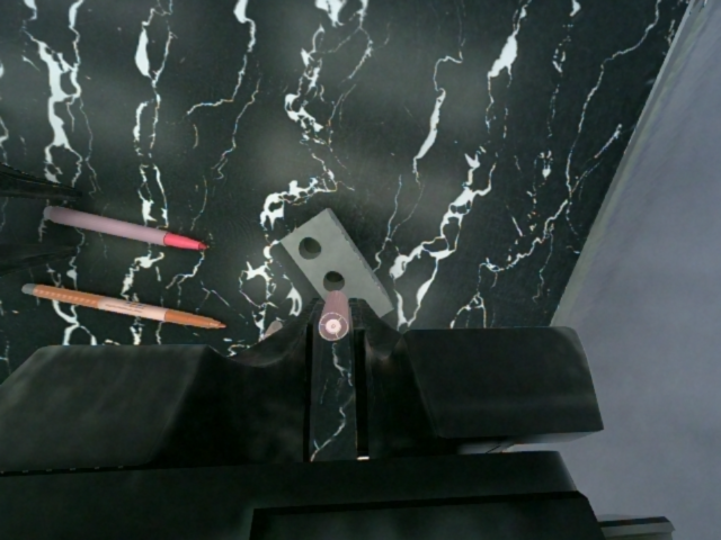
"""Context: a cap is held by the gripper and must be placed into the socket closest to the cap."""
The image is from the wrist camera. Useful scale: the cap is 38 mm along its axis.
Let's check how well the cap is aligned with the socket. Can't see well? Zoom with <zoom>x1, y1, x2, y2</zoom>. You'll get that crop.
<zoom>260, 270, 380, 390</zoom>
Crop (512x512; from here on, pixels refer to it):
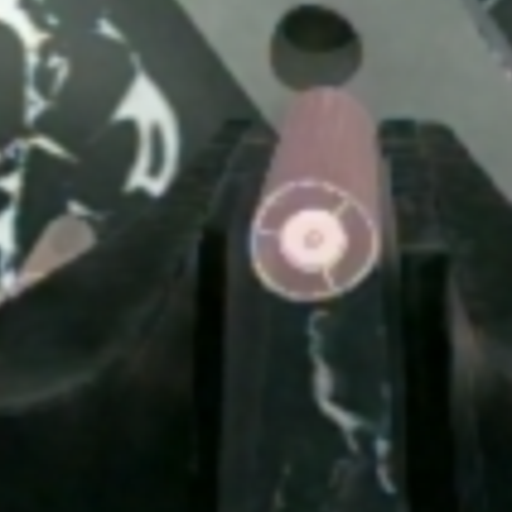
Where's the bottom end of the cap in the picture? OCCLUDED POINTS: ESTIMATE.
[327, 131]
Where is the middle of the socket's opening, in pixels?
[314, 50]
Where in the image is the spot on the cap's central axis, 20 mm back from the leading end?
[320, 181]
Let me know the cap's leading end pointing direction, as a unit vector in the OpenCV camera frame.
[-0.05, -0.17, 0.98]
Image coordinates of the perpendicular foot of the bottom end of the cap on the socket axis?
[303, 110]
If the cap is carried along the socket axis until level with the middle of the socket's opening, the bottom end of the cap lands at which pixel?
[334, 68]
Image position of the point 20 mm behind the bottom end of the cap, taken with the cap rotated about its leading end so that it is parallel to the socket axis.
[321, 191]
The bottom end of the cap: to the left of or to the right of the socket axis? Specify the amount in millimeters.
3 mm right
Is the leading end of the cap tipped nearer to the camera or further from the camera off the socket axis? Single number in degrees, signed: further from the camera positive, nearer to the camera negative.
3.5
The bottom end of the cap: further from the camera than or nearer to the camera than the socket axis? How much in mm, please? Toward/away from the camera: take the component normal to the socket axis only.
2 mm further
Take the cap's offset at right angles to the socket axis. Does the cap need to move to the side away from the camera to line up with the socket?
No
